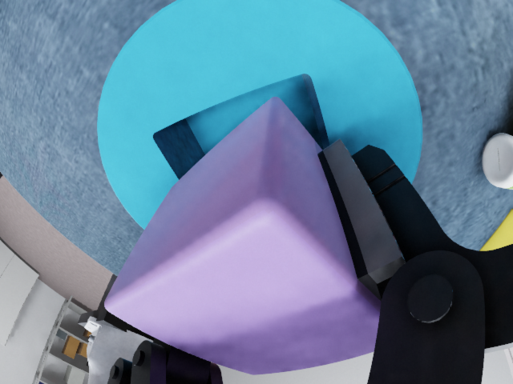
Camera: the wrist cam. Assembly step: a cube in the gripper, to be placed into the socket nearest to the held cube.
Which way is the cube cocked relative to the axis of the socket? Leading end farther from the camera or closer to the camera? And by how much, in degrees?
Farther, 3 degrees
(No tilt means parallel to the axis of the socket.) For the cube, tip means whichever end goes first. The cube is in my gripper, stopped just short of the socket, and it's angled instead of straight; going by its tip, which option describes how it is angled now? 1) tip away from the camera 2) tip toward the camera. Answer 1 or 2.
1
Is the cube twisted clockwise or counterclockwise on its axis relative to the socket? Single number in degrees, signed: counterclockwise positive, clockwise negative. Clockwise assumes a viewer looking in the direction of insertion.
+21
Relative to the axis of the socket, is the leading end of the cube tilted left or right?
Right
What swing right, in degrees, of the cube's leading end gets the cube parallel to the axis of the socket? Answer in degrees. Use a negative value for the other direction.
-2
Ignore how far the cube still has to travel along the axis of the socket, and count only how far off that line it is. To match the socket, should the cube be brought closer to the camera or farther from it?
Closer
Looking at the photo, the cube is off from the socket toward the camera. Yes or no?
No
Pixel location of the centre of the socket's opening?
(255, 176)
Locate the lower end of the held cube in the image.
(269, 197)
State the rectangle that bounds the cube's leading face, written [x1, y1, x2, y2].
[171, 93, 364, 262]
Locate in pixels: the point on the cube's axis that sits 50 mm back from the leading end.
(256, 340)
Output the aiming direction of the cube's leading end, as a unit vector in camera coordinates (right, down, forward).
[0.09, -0.56, 0.82]
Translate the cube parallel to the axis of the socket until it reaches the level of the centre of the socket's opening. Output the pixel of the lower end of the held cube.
(269, 190)
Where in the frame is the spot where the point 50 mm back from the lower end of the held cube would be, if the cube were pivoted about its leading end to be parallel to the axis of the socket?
(266, 345)
